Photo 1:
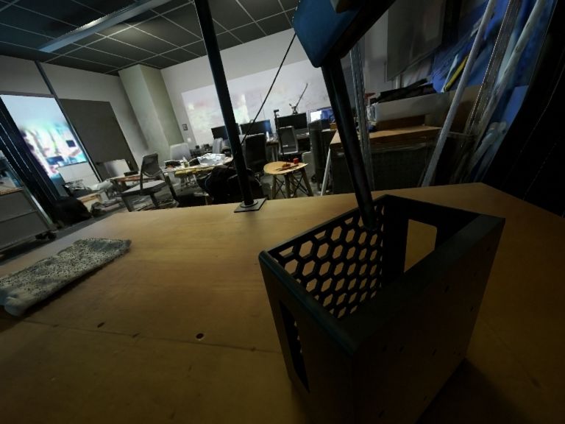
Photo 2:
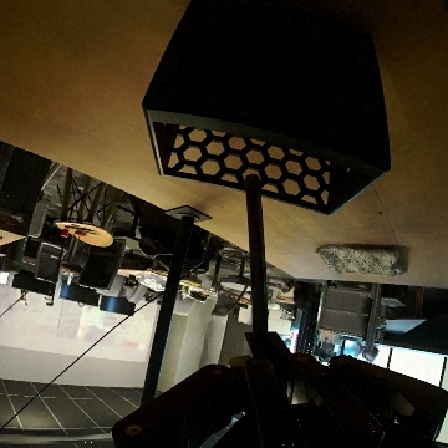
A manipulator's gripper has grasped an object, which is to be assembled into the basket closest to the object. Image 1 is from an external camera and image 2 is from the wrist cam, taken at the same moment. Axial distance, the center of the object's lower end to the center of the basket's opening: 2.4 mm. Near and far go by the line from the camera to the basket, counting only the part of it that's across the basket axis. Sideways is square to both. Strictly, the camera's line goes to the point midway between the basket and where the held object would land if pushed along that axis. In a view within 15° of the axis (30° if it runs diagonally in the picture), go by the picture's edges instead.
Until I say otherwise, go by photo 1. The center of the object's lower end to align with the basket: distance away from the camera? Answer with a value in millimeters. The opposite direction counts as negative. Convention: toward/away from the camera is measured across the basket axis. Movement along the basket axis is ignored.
-4

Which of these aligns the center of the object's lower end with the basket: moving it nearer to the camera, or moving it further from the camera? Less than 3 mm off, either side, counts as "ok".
Nearer

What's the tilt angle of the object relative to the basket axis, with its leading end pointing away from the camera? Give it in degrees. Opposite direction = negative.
+9

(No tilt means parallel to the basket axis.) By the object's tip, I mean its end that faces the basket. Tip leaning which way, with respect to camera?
Away from the camera.

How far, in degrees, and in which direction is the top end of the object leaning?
10° to the left

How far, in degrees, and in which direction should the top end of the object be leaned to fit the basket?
10° to the right

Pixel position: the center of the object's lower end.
[371, 226]

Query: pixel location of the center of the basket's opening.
[373, 233]

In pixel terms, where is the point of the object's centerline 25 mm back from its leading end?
[363, 194]

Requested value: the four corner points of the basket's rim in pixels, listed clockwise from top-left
[266, 252], [387, 195], [481, 214], [339, 322]

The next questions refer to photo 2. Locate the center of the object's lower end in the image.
[251, 175]

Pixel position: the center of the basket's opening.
[257, 170]

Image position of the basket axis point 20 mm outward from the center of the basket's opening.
[252, 199]

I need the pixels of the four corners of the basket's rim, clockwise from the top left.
[152, 121], [373, 177], [328, 213], [163, 174]

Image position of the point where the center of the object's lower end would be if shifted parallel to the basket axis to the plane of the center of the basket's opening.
[252, 172]

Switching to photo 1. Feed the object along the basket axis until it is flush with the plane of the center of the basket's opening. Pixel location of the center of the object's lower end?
[371, 230]
